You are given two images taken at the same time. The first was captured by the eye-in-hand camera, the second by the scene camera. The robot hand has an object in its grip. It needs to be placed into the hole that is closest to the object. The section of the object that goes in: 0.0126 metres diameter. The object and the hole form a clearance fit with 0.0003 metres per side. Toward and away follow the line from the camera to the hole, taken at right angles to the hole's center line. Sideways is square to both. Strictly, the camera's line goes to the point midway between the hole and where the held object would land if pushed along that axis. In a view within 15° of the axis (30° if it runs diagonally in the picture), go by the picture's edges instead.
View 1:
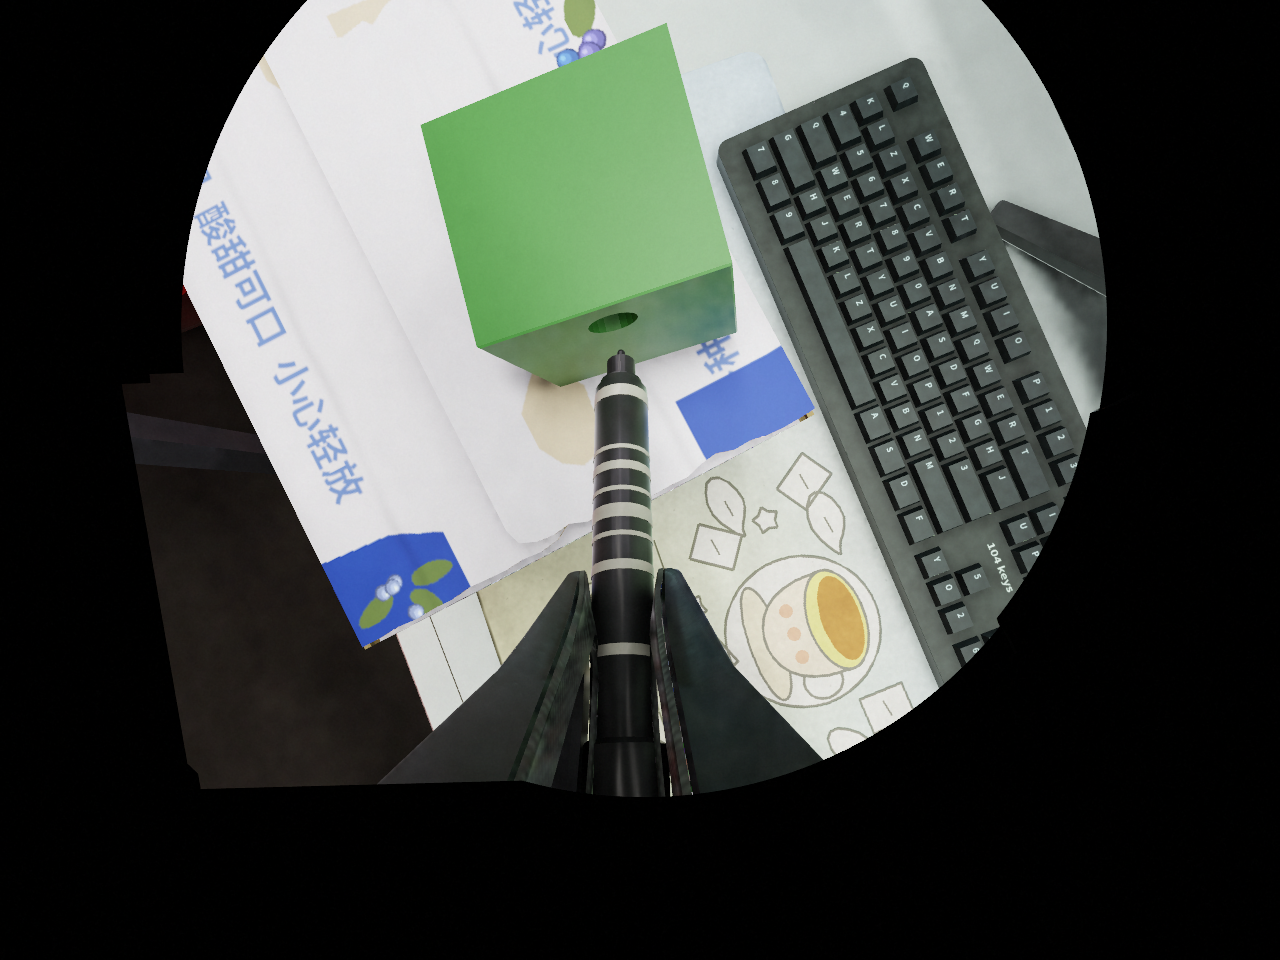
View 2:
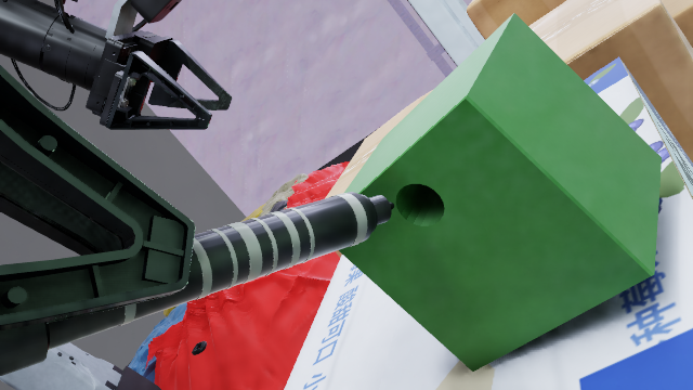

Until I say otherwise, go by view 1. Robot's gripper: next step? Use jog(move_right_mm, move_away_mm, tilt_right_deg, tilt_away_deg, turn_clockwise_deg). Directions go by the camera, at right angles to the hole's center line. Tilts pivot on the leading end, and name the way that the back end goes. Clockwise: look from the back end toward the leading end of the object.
jog(-0.2, 6.7, 11, 27, 0)
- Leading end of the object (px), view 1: x=621, y=350
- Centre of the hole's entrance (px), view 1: x=613, y=323
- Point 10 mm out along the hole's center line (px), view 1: x=622, y=359
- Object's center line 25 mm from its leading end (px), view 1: x=621, y=435
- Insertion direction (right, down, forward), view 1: [-0.25, -0.97, 0.04]
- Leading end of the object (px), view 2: x=393, y=205
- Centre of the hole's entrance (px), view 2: x=419, y=205
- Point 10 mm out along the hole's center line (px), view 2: x=408, y=226
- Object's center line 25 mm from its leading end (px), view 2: x=317, y=228
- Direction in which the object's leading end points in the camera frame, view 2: [0.74, -0.21, 0.64]
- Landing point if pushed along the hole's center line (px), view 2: x=404, y=186
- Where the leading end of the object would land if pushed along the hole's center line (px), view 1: x=611, y=314

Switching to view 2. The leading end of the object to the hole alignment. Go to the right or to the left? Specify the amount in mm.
Right, 6.0 mm

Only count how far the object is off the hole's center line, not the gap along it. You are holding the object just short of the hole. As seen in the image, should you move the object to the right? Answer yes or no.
Yes
